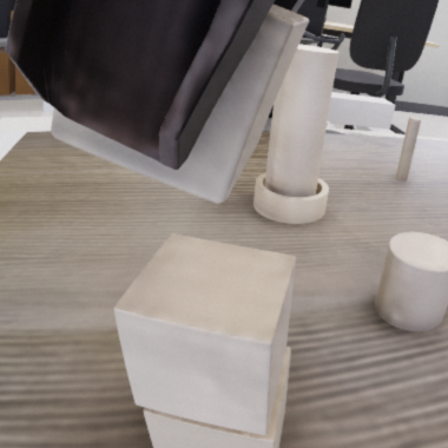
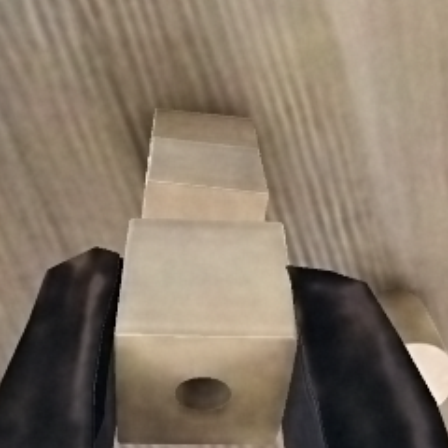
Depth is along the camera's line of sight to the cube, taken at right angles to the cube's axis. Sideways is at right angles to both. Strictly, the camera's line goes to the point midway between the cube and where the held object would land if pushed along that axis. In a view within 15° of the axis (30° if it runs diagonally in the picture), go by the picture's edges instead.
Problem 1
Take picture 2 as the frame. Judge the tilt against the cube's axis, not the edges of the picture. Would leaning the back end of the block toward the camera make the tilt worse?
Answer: No
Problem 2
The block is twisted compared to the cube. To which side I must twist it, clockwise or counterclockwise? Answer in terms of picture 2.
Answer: Clockwise
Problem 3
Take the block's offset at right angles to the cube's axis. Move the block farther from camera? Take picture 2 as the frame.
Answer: Yes
